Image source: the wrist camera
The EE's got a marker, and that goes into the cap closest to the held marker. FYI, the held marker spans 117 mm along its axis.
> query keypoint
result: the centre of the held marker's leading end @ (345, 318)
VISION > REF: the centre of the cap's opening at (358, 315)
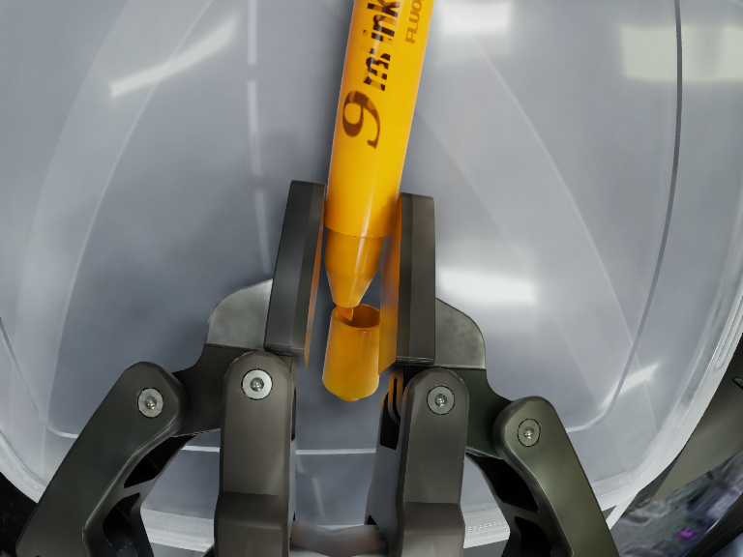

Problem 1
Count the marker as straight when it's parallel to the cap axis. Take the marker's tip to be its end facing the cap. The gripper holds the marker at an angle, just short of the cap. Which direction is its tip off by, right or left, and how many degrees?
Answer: Left, 2 degrees
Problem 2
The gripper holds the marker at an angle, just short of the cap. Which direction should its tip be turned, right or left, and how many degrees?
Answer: Right, 2 degrees
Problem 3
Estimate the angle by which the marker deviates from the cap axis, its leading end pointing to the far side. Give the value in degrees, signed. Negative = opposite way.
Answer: 0
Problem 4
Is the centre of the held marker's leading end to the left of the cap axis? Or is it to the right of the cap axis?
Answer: Left
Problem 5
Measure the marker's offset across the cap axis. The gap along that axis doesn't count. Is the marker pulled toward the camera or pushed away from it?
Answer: pulled
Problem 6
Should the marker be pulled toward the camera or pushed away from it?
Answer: pushed
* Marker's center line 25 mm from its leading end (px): (358, 231)
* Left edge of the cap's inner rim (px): (335, 312)
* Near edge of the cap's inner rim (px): (357, 327)
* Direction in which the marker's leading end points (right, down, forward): [-0.16, 0.90, 0.40]
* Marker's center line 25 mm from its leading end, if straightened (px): (355, 230)
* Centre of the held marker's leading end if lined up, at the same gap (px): (359, 308)
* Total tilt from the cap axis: 2°
